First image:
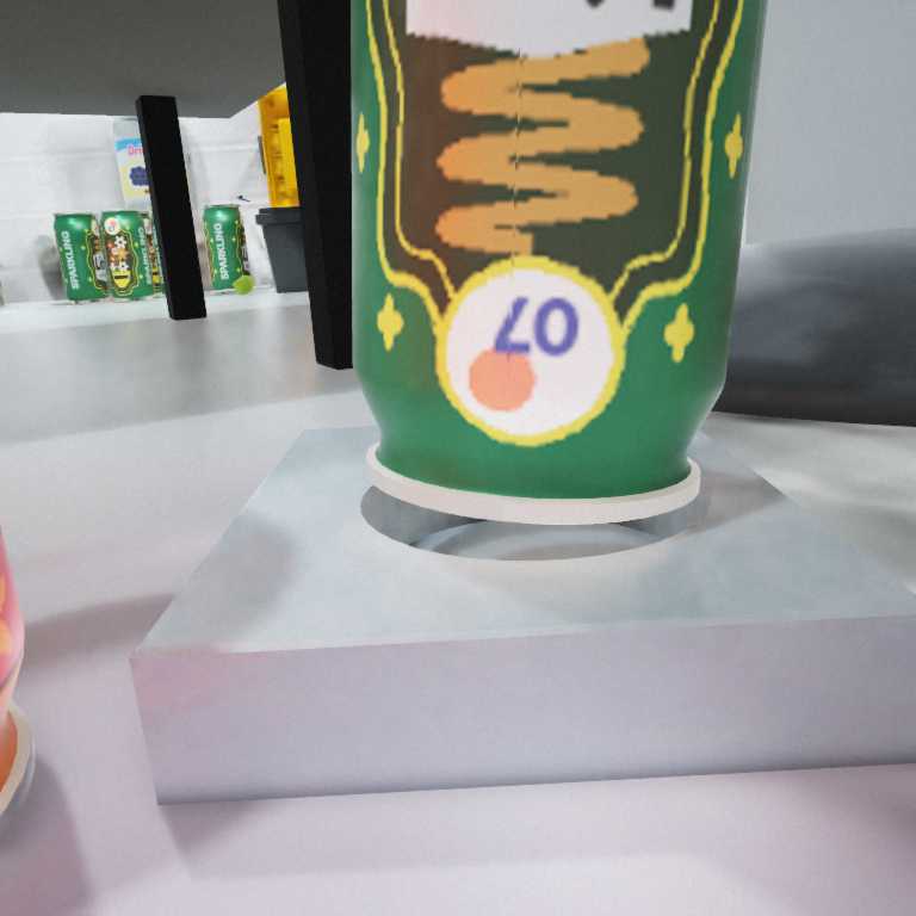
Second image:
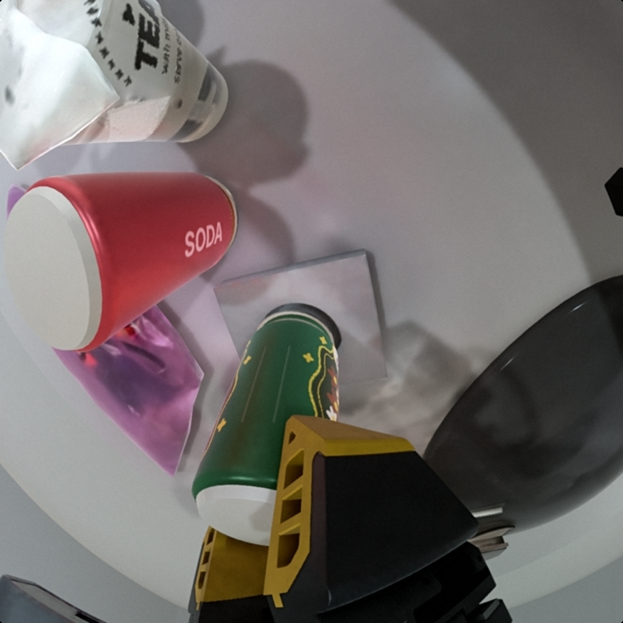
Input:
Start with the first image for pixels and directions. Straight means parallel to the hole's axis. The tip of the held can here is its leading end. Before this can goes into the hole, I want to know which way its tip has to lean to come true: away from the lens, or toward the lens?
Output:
Away from the lens
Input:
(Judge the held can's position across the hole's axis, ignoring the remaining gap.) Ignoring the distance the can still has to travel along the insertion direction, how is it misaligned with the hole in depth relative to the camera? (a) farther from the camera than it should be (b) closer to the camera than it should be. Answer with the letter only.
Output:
b
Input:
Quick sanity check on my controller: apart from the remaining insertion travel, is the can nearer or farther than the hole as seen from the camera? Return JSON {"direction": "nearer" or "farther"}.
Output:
{"direction": "nearer"}
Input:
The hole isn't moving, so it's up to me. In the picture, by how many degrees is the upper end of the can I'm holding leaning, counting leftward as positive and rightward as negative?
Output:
-4.6°
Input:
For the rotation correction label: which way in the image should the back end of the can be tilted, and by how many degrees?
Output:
Left, 4.6°
